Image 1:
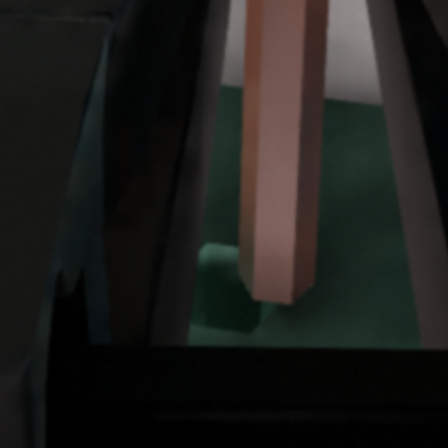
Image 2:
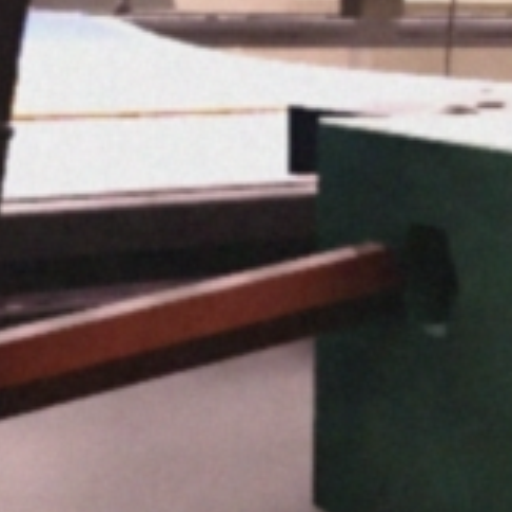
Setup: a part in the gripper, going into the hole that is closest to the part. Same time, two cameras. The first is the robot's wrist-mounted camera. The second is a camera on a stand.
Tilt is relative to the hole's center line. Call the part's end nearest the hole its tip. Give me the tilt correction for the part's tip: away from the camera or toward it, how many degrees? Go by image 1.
Away from the camera, 8°

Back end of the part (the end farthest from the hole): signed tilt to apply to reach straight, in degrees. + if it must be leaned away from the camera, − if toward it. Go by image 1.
-8°

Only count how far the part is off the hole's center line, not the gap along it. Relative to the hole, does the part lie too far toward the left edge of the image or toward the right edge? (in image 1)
It lies too far toward the right edge.

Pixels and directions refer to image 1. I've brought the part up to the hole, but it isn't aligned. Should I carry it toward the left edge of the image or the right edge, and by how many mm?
The left edge, 4.3 mm
